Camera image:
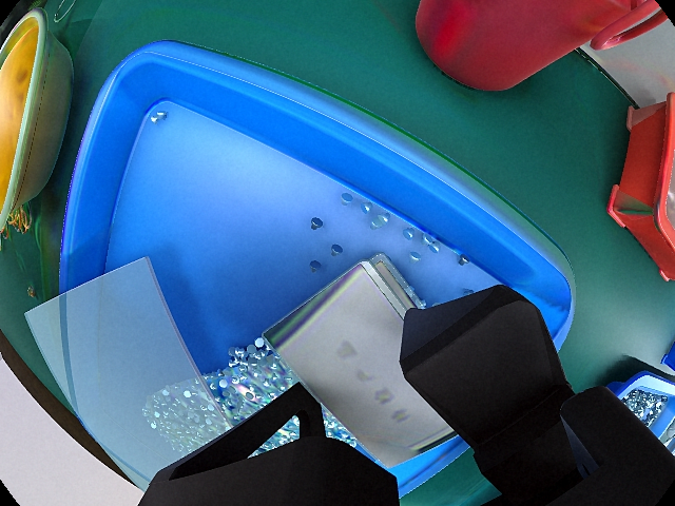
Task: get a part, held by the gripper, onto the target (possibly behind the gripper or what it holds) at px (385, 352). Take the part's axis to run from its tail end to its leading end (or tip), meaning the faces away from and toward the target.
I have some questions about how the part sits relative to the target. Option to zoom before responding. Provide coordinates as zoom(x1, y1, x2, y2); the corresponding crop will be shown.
zoom(160, 140, 520, 500)
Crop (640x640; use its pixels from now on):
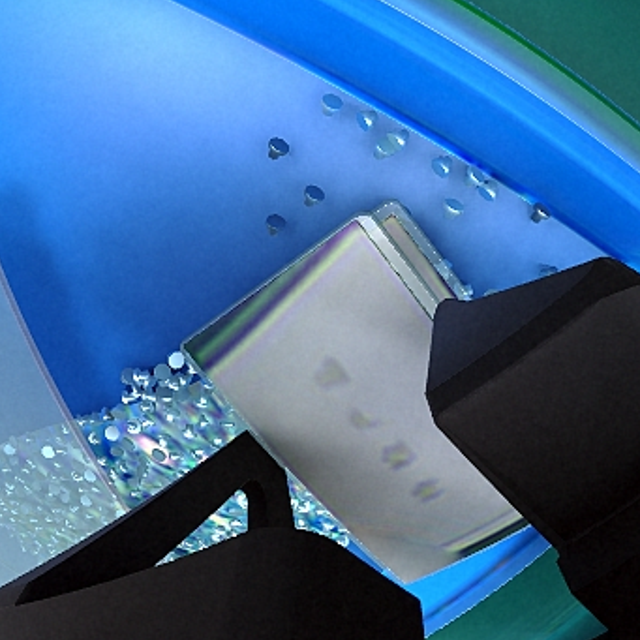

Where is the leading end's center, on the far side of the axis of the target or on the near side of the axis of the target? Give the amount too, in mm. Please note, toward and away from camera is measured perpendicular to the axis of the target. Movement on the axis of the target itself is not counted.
near side, 3 mm

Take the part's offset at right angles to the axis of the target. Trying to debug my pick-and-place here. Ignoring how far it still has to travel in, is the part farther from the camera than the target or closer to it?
Closer

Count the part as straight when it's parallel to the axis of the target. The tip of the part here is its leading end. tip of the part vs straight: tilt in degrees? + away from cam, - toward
+7°

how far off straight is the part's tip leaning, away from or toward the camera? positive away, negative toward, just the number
+7°

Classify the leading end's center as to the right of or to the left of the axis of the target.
left

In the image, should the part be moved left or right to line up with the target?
Right

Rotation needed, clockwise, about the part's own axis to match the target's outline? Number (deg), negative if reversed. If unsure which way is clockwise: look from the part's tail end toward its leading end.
0

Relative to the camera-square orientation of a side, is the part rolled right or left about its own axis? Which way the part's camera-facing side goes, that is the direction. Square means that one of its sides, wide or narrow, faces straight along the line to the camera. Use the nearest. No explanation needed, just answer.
left
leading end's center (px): (391, 435)
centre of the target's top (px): (400, 377)
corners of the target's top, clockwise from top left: (220, 322), (394, 194), (554, 412), (399, 502)
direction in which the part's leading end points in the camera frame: [0.15, -0.11, 0.98]
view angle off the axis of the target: 33°
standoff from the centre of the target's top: 31 mm
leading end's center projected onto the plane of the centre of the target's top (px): (385, 370)
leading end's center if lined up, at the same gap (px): (408, 442)
